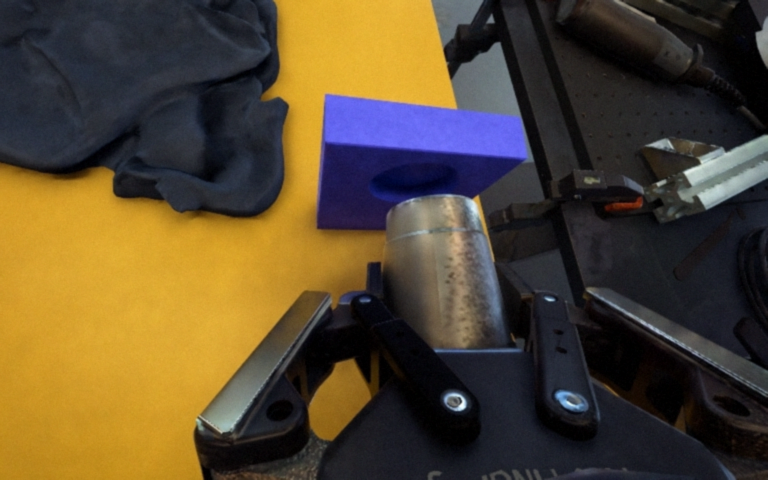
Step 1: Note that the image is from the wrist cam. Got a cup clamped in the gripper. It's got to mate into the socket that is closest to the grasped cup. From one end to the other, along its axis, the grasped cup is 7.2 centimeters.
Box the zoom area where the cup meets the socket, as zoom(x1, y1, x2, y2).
zoom(290, 90, 570, 370)
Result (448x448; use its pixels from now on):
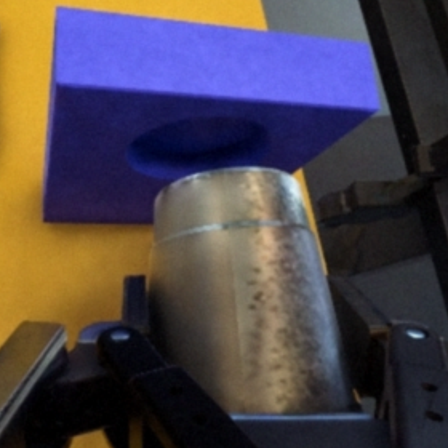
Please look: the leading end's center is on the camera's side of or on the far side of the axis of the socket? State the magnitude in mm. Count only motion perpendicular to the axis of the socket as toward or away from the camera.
camera's side, 2.4 mm
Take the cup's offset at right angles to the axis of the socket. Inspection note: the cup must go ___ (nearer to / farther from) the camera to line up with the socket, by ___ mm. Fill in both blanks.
Farther from, 2.4 mm
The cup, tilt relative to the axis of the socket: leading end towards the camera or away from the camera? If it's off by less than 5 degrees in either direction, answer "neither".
neither
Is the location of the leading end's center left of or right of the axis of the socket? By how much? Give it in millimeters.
right, 8.0 mm
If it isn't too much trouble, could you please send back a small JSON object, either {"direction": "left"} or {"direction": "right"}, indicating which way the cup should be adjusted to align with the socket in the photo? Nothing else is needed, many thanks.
{"direction": "left"}
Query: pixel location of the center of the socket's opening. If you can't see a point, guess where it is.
(198, 153)
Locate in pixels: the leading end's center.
(225, 192)
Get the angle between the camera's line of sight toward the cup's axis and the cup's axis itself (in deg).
71.9 degrees
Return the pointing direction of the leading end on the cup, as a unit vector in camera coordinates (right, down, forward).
[-0.06, -0.97, 0.23]
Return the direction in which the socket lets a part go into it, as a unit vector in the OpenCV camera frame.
[-0.05, -0.97, 0.24]
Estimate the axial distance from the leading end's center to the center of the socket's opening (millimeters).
16.5 mm
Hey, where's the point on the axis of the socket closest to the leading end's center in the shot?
(202, 197)
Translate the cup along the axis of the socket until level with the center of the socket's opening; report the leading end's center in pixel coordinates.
(221, 147)
